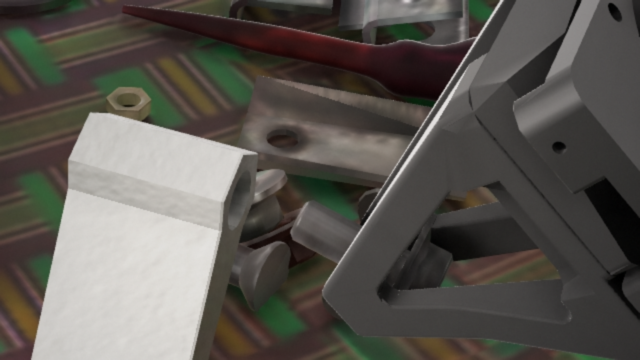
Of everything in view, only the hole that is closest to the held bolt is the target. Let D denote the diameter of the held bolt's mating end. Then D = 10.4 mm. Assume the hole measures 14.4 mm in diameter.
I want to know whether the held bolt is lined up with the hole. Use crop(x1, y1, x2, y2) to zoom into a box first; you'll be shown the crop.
crop(150, 30, 480, 360)
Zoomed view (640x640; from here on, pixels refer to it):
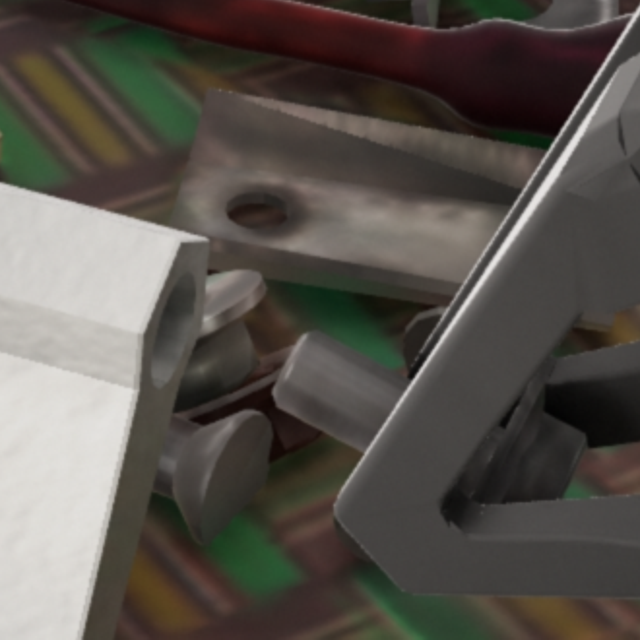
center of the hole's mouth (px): (173, 330)
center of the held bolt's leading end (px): (287, 363)
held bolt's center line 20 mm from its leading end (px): (436, 442)
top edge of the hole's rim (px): (190, 270)
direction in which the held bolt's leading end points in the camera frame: [-0.88, -0.47, 0.07]
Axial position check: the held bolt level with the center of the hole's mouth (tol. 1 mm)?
no
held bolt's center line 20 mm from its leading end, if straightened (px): (447, 407)
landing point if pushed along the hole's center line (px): (188, 336)
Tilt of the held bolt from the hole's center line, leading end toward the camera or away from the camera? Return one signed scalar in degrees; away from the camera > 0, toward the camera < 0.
-9
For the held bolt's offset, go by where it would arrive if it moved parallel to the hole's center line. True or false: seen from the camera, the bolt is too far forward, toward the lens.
False
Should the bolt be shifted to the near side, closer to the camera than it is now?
Yes
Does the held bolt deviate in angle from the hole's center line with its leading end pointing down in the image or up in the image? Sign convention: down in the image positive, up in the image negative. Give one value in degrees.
-12
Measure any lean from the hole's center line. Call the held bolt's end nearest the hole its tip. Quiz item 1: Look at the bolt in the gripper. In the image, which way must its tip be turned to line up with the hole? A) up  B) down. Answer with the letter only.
B
